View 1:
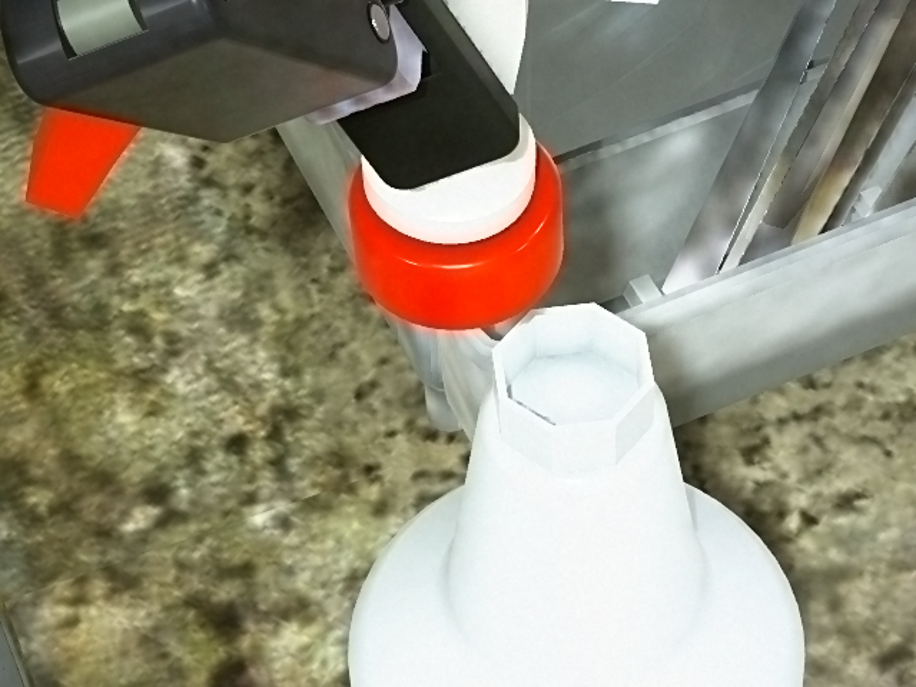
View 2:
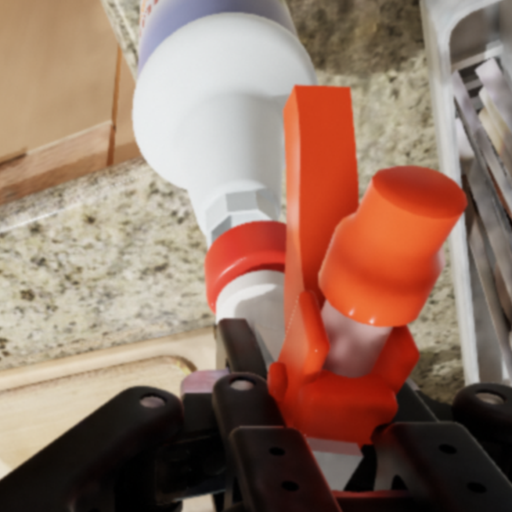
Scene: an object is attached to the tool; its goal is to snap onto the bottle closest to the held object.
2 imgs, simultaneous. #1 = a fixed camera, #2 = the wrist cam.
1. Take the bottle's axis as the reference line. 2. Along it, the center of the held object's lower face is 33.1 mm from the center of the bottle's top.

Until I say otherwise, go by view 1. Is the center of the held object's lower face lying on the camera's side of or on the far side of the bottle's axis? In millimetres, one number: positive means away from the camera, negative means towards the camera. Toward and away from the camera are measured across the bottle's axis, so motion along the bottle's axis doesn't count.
-0.6
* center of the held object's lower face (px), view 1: (458, 246)
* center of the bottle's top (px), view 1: (572, 366)
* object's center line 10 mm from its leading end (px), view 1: (455, 206)
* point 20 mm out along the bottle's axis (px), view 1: (572, 292)
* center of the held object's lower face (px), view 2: (257, 263)
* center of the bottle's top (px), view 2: (242, 239)
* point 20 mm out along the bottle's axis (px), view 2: (248, 276)
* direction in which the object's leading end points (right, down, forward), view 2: [0.03, -0.75, 0.66]
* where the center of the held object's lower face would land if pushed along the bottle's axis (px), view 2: (246, 198)
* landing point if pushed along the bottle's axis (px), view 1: (464, 372)
